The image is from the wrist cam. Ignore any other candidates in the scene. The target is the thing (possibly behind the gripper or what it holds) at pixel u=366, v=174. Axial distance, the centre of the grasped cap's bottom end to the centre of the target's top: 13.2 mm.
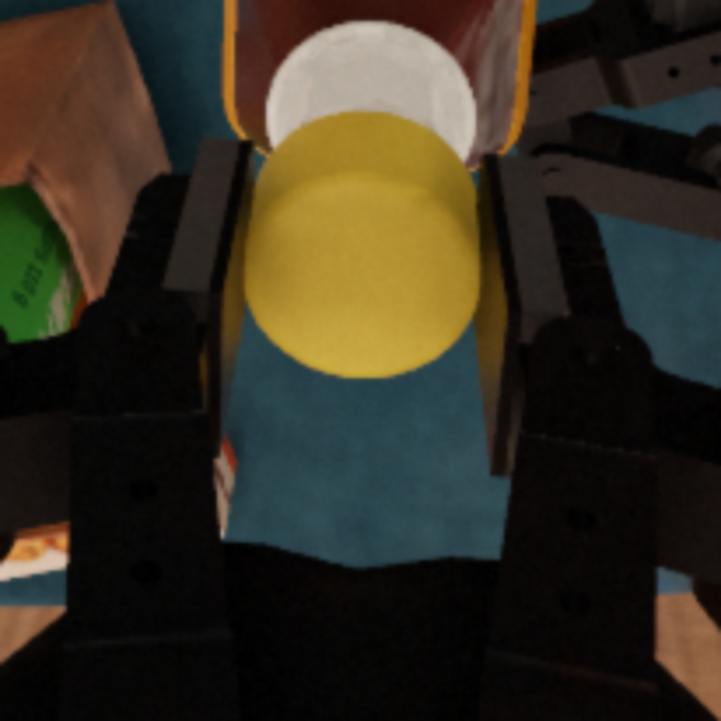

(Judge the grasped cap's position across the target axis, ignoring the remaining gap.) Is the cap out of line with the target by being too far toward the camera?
Yes
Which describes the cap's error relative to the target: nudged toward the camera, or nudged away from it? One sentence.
It's nudged toward the camera.
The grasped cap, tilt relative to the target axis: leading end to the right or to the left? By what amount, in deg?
0°
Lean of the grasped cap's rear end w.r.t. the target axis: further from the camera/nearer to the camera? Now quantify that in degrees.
0°
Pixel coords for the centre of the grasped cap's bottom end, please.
(365, 210)
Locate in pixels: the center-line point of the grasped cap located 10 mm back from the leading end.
(362, 251)
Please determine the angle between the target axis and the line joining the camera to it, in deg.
30
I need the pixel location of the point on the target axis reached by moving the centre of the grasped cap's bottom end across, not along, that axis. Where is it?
(363, 223)
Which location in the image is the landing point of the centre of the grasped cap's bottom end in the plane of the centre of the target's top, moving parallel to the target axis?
(367, 162)
